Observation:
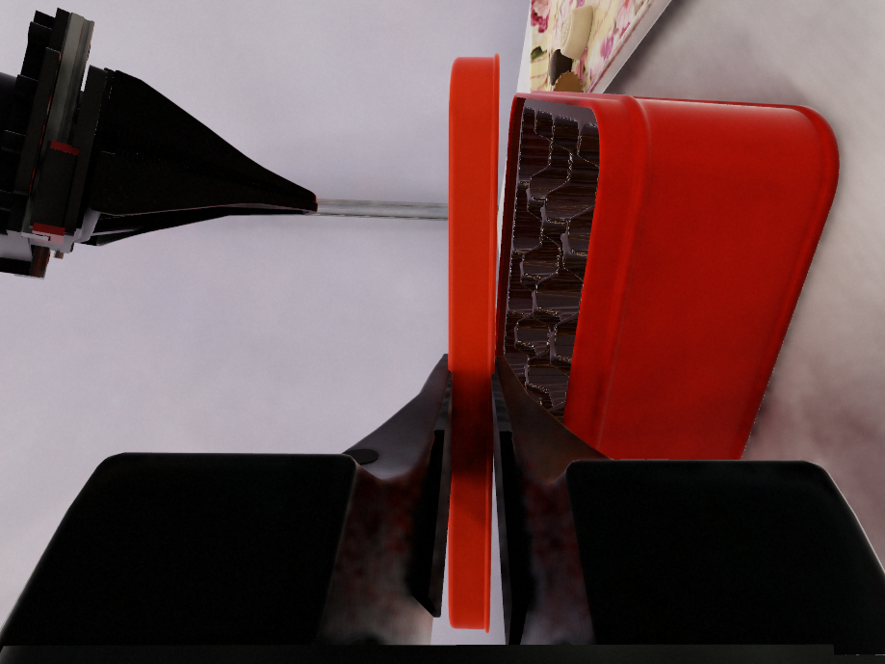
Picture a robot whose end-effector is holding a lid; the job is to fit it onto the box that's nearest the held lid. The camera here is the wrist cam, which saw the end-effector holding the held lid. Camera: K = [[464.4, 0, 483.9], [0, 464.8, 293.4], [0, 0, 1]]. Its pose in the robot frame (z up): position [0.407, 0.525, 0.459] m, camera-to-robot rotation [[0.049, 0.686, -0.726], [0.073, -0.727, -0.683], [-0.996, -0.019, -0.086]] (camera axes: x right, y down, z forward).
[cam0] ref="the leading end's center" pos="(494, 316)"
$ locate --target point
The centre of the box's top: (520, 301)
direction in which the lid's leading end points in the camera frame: [1.00, 0.02, -0.02]
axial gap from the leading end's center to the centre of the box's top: 12.4 mm
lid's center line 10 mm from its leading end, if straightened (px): (473, 315)
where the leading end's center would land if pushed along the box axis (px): (519, 316)
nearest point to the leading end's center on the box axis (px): (494, 300)
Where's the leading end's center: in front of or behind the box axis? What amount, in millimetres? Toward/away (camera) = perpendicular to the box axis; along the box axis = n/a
Hard to tell from this view: probably between 5.0 mm in front and 8.0 mm behind. I'd look again from closer, or from another side.
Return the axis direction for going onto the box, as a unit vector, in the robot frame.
[0.00, 0.00, -1.00]
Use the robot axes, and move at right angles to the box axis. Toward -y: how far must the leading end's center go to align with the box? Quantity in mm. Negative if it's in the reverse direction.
-6.1
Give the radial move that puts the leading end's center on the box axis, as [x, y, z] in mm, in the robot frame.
[-4.1, 6.1, 0.0]
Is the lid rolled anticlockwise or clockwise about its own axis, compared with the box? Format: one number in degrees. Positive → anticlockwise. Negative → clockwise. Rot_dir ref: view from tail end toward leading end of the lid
15
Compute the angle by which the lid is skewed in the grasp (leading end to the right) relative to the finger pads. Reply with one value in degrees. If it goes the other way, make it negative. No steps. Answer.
88
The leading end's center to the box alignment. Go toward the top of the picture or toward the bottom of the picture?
up
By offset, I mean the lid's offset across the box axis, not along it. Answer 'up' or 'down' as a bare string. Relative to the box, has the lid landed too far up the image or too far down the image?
down
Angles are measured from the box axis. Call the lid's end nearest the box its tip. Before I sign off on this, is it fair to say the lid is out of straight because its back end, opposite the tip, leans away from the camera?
Yes
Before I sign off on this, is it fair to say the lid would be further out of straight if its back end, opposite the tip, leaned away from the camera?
Yes
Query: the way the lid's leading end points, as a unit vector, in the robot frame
[0.07, 0.07, -0.99]
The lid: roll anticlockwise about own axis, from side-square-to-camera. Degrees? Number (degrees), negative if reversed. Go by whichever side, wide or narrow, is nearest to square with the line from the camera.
-12
